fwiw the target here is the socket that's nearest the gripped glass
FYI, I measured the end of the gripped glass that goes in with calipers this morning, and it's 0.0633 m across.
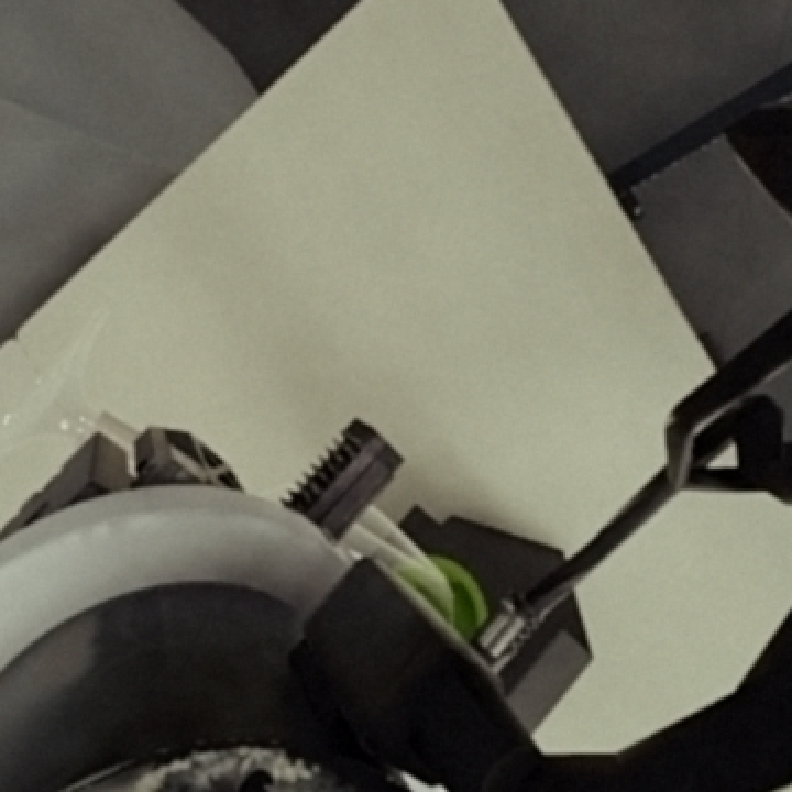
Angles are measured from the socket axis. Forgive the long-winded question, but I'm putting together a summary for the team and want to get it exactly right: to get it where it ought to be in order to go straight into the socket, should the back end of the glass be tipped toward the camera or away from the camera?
Toward
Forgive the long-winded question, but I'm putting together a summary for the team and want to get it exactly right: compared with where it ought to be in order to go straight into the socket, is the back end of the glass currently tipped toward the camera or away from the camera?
Away
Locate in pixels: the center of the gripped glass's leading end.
[402, 623]
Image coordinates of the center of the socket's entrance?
[414, 631]
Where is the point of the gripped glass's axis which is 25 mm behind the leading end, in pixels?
[364, 600]
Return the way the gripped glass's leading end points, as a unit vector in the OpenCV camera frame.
[0.70, 0.58, 0.41]
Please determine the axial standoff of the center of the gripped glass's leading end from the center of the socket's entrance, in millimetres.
9
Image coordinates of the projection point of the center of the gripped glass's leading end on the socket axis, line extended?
[403, 624]
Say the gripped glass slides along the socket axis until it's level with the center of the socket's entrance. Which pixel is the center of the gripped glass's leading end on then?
[413, 630]
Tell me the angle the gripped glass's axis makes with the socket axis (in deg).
10
